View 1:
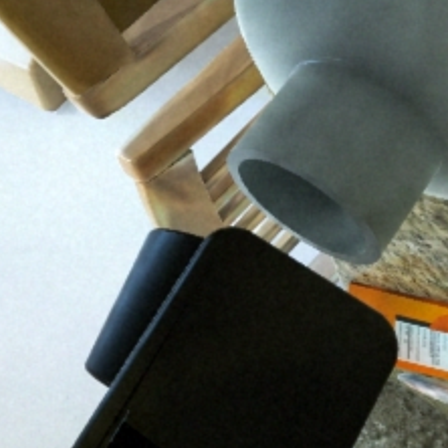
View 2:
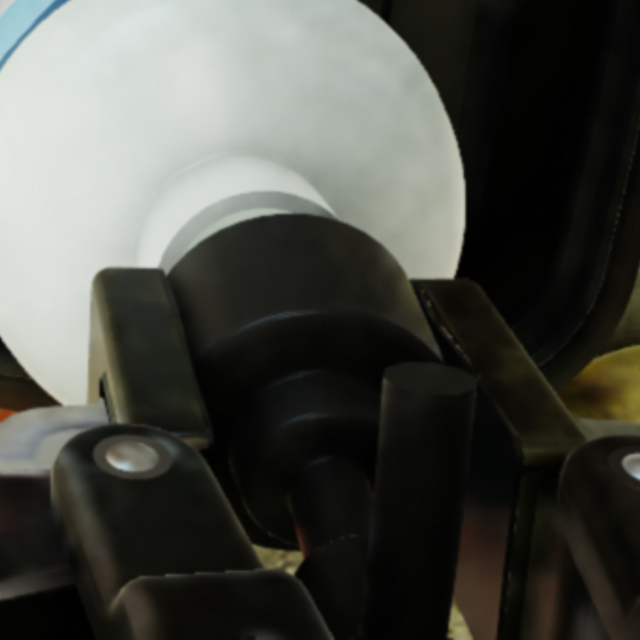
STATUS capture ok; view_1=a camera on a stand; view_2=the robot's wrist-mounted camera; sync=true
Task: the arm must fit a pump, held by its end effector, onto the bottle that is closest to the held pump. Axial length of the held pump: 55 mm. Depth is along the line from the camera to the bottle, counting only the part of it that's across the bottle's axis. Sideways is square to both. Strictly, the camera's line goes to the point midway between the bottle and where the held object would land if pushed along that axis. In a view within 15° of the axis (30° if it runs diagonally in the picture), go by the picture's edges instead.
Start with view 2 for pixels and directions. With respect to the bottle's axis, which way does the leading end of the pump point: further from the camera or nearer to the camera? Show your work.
If it were straight, the pump would be seen about 22° from end-on
It's seen about 34° from end-on
Its back end leans 34 - 22 = 12° further from the camera, so its leading end points nearer to the camera
Final answer: Nearer

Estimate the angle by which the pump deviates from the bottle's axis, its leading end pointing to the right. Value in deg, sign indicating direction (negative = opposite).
8

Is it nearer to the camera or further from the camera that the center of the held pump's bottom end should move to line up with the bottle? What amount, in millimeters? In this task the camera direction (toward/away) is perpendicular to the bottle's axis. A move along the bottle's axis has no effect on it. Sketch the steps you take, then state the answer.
View 2: leading end at x=281, y=327, bottle at x=261, y=296
View 1: leading end at x=246, y=274, bottle at x=298, y=209
Let g be the gap along the axis, d the offset away from view 2's camera, and s the offset to the right in view 2
s ≈ 0.1 mm
In view 2 it looks 3.7 mm out along the axis: 0.36 g + 0.93 d = 3.7
In view 1 it looks 10.8 mm out along the axis: 0.94 g - 0.16 d - 0.29 s = 10.8
Solving: g = 11.4 mm, d = -0.5 mm
Final answer: Further, 0.5 mm
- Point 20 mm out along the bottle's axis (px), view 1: x=208, y=329
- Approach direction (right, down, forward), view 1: [0.62, -0.74, 0.26]
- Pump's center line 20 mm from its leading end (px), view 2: x=316, y=446
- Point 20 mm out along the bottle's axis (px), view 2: x=299, y=359
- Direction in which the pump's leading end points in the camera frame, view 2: [0.00, -0.42, 0.91]
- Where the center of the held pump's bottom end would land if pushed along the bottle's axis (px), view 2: x=260, y=292
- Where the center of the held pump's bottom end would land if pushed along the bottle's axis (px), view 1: x=295, y=207
